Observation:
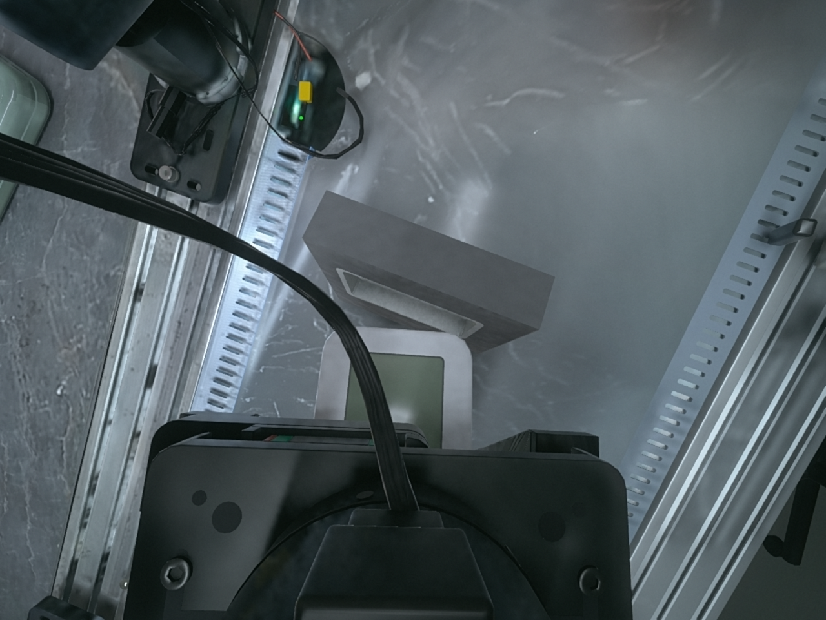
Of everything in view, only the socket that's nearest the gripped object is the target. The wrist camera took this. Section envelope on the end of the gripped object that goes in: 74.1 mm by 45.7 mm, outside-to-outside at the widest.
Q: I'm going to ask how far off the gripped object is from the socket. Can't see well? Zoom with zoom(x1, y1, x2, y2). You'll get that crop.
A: zoom(310, 250, 560, 500)
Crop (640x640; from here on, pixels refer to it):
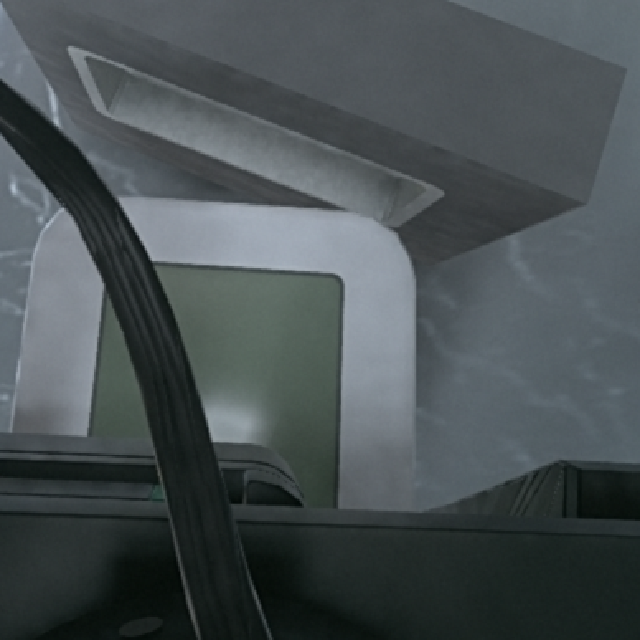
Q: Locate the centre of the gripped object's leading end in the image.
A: (228, 223)
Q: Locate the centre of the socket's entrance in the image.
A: (249, 147)
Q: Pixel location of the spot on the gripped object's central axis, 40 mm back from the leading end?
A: (215, 412)
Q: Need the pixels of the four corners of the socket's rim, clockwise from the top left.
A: (81, 52), (430, 187), (384, 222), (108, 115)
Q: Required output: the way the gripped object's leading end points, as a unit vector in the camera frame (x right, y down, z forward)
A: [0.05, -0.96, 0.29]
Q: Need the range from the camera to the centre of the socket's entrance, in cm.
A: 19.2 cm
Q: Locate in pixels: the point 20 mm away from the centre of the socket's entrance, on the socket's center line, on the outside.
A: (217, 228)
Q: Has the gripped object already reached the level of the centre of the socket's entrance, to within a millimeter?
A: No
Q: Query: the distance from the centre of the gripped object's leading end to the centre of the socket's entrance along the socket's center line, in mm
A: 18.0 mm
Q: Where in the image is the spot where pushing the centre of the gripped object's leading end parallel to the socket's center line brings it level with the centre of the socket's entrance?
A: (257, 150)
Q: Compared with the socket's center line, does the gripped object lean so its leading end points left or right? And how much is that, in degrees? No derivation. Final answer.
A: Left, 17.5°
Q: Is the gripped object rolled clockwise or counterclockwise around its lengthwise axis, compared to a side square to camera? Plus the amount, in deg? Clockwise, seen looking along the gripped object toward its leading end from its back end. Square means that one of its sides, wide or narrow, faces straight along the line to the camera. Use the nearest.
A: Clockwise, 0.6°
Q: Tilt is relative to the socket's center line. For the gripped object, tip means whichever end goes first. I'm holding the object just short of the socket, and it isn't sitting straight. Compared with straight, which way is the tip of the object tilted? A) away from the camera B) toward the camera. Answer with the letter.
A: A
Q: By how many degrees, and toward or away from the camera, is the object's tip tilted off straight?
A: 4.2 degrees, away from the camera.
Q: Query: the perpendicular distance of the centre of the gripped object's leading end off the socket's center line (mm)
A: 1.9 mm
